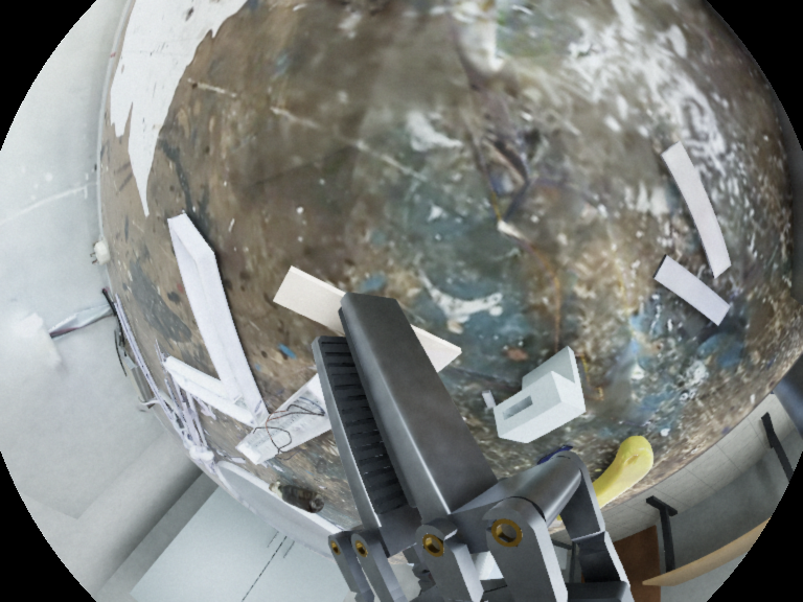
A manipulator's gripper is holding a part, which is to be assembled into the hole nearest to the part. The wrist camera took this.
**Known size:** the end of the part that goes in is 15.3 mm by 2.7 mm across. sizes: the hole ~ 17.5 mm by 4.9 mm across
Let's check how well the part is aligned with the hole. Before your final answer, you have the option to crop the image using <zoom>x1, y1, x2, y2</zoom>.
<zoom>350, 310, 530, 490</zoom>
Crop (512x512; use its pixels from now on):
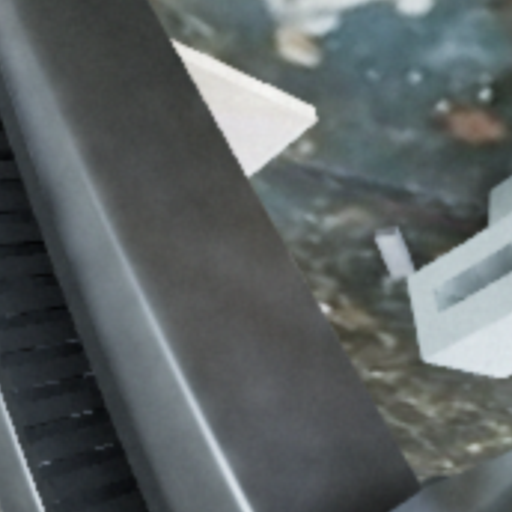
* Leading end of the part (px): (281, 143)
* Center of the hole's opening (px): (474, 278)
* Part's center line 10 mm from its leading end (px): (229, 120)
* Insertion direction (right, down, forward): [0.83, 0.43, 0.37]
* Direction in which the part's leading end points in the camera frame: [0.83, 0.43, 0.36]
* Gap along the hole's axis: 39.7 mm
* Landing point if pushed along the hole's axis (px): (448, 214)
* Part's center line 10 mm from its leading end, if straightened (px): (229, 120)
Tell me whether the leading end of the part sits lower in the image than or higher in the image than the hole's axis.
Higher
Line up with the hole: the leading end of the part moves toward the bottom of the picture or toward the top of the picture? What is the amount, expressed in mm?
8.7 mm down
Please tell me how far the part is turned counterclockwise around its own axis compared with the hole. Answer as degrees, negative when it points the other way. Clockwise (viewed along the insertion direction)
3
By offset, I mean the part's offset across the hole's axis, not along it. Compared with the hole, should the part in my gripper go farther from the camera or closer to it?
It should go closer to the camera.
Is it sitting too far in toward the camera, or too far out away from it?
Too far out away from it
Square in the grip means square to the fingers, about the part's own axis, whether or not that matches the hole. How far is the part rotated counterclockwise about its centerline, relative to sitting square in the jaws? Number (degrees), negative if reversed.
2
